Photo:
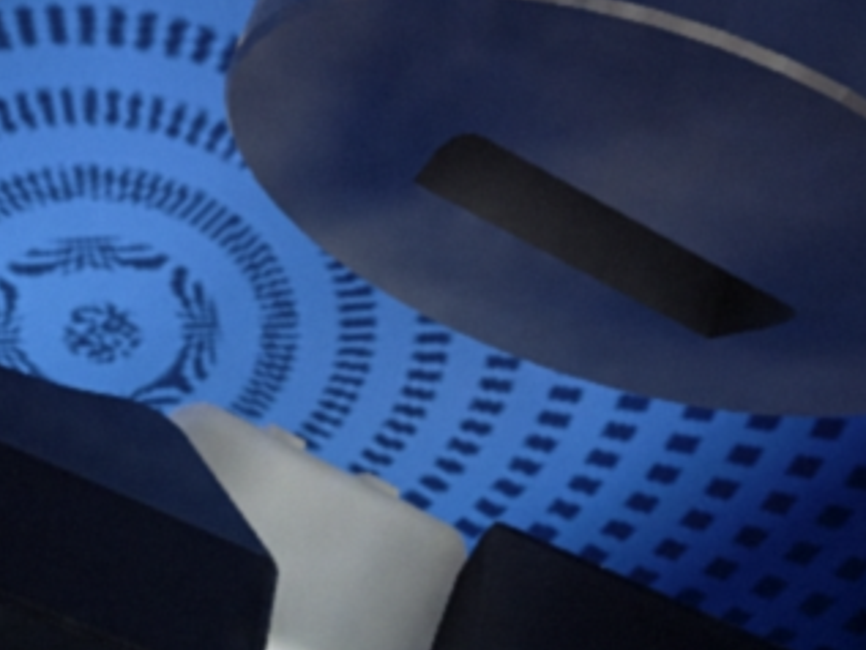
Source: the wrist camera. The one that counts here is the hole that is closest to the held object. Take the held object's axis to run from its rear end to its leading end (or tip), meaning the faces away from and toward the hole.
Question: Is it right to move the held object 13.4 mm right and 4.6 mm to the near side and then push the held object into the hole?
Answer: Not yet. Turn the held object 7° counterclockwise, as seen from its rear end. Then make that move, and push it straight in.
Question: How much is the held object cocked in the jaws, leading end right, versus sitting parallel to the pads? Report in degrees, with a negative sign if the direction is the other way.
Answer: 0
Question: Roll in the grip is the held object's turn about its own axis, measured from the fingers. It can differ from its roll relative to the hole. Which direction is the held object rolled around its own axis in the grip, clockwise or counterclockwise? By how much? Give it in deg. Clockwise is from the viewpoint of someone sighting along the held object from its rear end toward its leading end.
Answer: 11° clockwise
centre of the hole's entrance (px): (603, 245)
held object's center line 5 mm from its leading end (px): (300, 519)
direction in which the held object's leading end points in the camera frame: [0.34, -0.90, 0.27]
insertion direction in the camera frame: [0.32, -0.91, 0.27]
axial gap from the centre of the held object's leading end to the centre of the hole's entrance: 19.9 mm
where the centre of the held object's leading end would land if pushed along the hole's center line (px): (419, 207)
